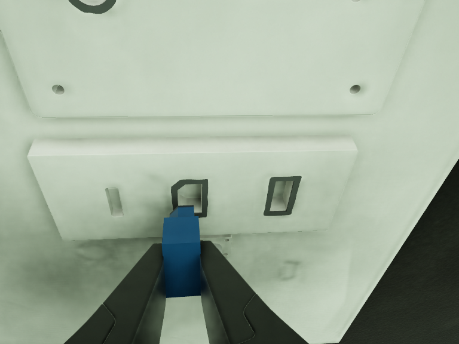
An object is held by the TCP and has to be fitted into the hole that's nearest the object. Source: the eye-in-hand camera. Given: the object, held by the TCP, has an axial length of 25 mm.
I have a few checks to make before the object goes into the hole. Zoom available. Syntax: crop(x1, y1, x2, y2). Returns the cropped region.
crop(100, 170, 270, 340)
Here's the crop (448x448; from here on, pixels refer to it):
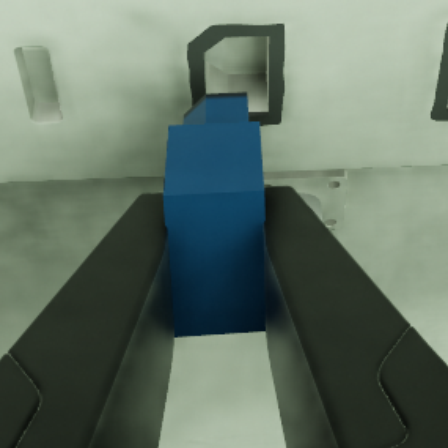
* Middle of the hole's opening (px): [237, 78]
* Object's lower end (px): [217, 147]
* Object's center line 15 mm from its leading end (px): [217, 212]
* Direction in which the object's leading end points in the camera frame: [-0.11, -0.43, 0.90]
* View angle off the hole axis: 49.5 degrees
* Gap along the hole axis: 12.9 mm
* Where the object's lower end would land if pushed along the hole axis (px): [217, 77]
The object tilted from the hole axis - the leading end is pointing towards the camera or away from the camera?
Away
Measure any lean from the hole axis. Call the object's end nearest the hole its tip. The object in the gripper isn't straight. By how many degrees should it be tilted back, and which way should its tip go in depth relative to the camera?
20.0°, tip toward the camera
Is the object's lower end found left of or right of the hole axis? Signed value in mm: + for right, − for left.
-3.0
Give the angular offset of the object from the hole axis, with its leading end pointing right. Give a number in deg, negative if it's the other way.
-0.1
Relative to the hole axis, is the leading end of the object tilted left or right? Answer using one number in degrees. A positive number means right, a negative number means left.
-0.1
